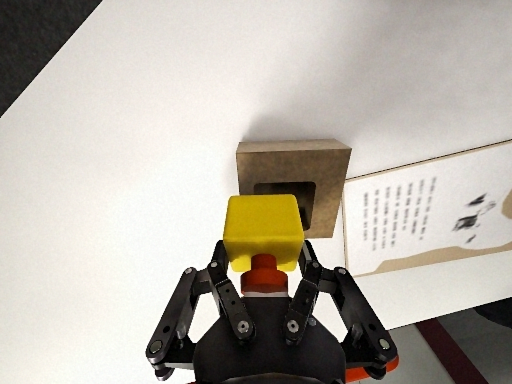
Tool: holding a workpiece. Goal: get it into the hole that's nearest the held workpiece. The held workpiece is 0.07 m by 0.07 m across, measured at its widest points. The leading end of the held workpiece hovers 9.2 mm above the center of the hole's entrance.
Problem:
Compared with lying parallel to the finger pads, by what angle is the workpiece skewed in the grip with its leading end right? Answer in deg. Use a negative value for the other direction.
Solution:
0
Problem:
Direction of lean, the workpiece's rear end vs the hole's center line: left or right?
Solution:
Left
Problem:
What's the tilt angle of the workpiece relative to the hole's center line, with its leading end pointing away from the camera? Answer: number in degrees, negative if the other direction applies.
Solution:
-16
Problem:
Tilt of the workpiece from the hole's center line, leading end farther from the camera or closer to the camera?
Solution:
Closer
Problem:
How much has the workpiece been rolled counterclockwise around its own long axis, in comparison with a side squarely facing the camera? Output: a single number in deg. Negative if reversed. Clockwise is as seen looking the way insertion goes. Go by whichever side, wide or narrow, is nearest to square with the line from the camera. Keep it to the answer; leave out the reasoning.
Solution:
0
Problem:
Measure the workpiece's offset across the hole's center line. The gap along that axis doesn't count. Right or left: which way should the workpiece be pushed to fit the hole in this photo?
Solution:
It should be pushed to the right.
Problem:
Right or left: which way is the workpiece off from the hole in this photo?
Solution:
It's off to the left.
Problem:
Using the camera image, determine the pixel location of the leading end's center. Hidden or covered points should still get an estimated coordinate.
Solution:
[262, 213]
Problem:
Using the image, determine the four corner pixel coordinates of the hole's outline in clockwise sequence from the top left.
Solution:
[253, 183], [316, 181], [309, 230], [255, 232]
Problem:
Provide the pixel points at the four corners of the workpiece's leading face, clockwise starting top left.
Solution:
[230, 194], [293, 193], [288, 229], [237, 230]
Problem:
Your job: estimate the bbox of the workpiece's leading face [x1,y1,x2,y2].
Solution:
[230, 193, 293, 230]
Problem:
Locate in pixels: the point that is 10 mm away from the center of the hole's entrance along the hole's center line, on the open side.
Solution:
[284, 213]
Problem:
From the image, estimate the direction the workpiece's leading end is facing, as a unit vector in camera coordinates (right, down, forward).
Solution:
[0.00, -0.70, 0.71]
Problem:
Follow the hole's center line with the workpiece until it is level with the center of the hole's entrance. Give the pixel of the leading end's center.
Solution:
[262, 209]
